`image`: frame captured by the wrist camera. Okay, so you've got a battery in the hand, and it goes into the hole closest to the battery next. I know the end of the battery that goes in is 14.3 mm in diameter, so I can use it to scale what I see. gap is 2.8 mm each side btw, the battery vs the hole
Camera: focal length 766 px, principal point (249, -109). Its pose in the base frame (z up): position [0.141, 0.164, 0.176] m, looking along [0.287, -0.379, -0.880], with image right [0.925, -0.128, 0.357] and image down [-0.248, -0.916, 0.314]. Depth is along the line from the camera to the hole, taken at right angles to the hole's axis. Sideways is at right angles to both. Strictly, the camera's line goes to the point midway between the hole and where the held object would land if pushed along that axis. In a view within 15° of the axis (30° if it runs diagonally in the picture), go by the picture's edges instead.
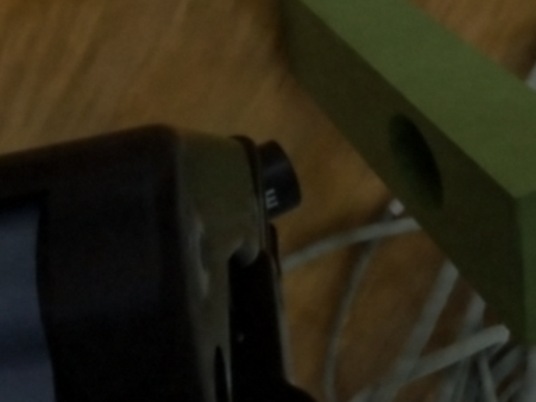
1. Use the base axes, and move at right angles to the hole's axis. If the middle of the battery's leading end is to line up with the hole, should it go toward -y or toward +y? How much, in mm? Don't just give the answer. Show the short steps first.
Move toward the bottom of the picture ≈ 7.1 mm, along [0.00, -0.70, 0.71]
Move further from the camera ≈ -7.8 mm, along [0.00, -0.71, -0.70]
y: 7.1 × -0.7 + -7.8 × -0.71 = 0.6 mm
Final answer: +y, 0.6 mm

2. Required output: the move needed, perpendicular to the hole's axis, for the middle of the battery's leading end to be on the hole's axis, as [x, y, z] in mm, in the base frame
[0.0, 0.6, 10.5]

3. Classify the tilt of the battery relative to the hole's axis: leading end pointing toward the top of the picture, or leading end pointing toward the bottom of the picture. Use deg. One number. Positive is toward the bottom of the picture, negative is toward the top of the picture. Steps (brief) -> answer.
Leading end at (286, 172)
10 mm back along its center line: (241, 192)
If it were straight, that would be at (240, 190)
The difference has a component of 3.2 px toward the bottom of the picture
At about 5.36 px/mm, that's 3.2 / 5.36 = 0.6 mm
Its tail end leans asin(0.6 / 10) = 3° that way, so its leading end points toward the top of the picture
Final answer: -3

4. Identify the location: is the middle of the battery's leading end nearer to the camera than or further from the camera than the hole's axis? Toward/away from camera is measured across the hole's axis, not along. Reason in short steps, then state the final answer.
Leading end at (286, 172), hole at (414, 162)
Gap along the axis ≈ 23.5 mm
Pushed straight in, it lands at (387, 133)
Its miss has a component of 13.8 px further from the camera
Scale that way ≈ 1.76 px/mm
Offset = 13.8 / 1.76 = 7.8 mm
Final answer: Further

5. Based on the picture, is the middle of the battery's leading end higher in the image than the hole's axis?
Yes

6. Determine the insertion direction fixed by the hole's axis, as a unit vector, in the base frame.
[1.00, 0.00, 0.00]
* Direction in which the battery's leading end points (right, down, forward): [0.90, -0.29, 0.33]
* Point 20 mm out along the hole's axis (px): (324, 198)
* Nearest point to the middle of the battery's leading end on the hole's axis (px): (308, 205)
